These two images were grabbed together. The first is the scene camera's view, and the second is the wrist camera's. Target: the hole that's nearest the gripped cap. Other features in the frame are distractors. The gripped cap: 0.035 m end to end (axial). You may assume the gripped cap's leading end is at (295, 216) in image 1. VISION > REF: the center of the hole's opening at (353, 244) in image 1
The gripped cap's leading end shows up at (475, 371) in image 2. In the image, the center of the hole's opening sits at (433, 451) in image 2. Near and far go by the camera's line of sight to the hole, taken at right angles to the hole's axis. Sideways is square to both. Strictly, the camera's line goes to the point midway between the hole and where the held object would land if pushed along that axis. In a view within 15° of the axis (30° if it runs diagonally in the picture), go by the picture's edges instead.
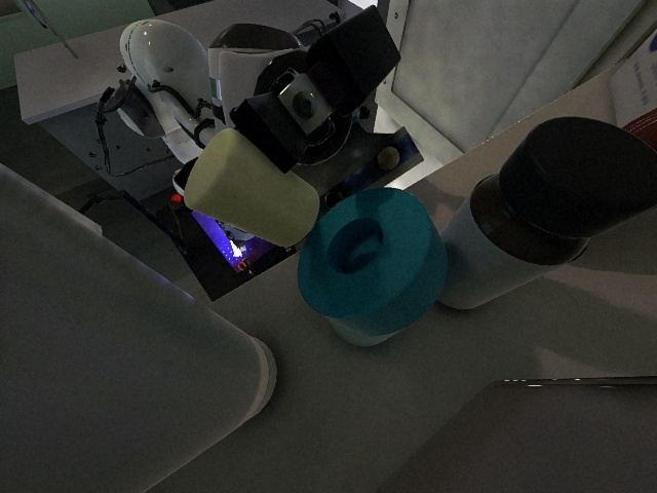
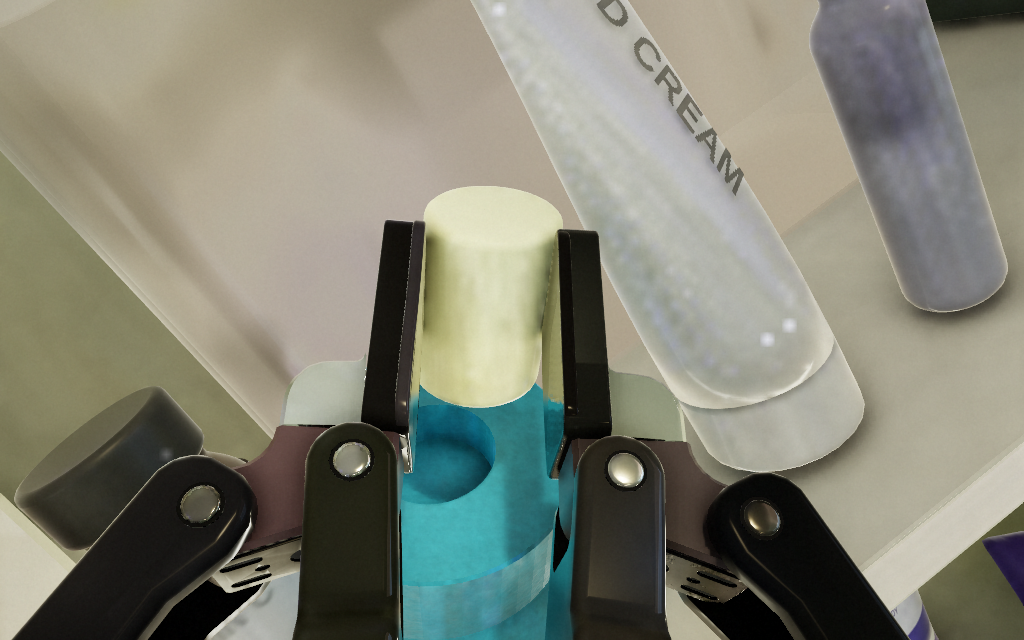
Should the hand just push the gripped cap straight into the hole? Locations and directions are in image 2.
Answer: No. Tilt the gripped cap's back end 5° to the left and 10° nearer to the camera, pivoting on its leading end. Shift the gripped cap 9 mm to the left and 1 mm further from the camera. Then guide it straight in.
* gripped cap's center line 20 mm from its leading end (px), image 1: (252, 189)
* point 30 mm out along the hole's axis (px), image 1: (310, 199)
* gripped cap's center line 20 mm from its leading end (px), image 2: (483, 284)
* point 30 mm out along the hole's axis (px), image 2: (428, 356)
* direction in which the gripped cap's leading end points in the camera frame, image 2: [-0.10, 0.84, 0.53]
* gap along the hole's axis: 27 mm
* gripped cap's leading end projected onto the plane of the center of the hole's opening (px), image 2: (475, 454)
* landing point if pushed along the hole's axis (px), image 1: (335, 252)

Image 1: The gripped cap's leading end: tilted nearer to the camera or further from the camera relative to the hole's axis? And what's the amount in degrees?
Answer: 8° further

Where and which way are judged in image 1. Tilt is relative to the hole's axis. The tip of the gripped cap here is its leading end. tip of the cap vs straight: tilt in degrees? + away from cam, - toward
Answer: +8°

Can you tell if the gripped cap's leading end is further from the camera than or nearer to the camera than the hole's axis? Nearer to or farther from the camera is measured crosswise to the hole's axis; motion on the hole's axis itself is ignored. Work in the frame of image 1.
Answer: further

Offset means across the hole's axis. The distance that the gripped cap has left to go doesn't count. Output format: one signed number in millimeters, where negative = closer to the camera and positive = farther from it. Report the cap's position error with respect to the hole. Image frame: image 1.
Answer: 5
